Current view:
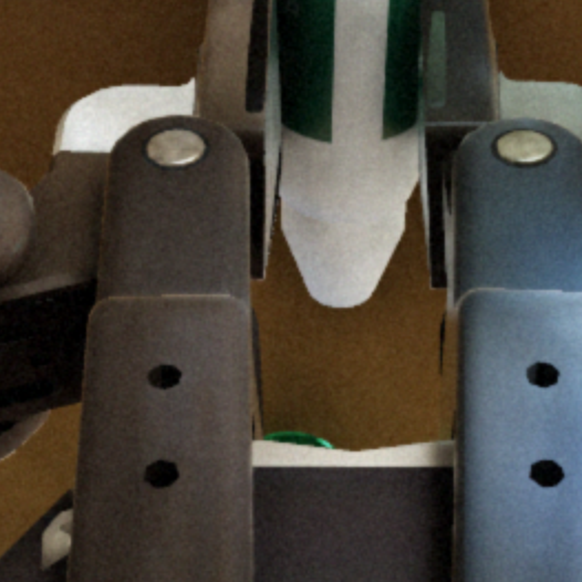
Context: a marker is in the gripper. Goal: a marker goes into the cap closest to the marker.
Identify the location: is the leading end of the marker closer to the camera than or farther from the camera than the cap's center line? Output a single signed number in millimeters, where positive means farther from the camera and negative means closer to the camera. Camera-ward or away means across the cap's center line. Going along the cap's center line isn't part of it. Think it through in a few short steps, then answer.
Leading end at [340, 284], cap at [288, 474]
Gap along the axis ≈ 36.0 mm
Pushed straight in, it lands at [336, 488]
Its miss has a component of 14.1 px closer to the camera
Scale that way ≈ 5.61 px/mm
Offset = 14.1 / 5.61 = 2.5 mm
Final answer: -2.5
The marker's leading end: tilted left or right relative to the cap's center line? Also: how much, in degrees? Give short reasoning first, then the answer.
Leading end at [340, 284]
30 mm back along its center line: [347, 82]
If it were straight, that would be at [344, 78]
The difference has a component of 2.8 px right
At about 9.14 px/mm, that's 2.8 / 9.14 = 0.3 mm
Its back end leans asin(0.3 / 30) = 1° that way, so its leading end points left
Final answer: left, 1 deg
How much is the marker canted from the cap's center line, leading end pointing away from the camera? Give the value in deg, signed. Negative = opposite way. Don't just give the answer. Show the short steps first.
Leading end at [340, 284]
30 mm back along its center line: [347, 82]
If it were straight, that would be at [344, 78]
The difference has a component of 3.3 px closer to the camera
At about 5.22 px/mm, that's 3.3 / 5.22 = 0.6 mm
Its back end leans asin(0.6 / 30) = 1° that way, so its leading end points farther from the camera
Final answer: 1
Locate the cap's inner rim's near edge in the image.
[287, 516]
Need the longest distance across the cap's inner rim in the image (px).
110 px
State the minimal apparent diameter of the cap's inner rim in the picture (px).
81 px
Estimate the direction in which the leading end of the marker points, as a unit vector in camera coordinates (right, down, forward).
[-0.04, 0.77, 0.64]
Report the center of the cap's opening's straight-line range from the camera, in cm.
24.1 cm
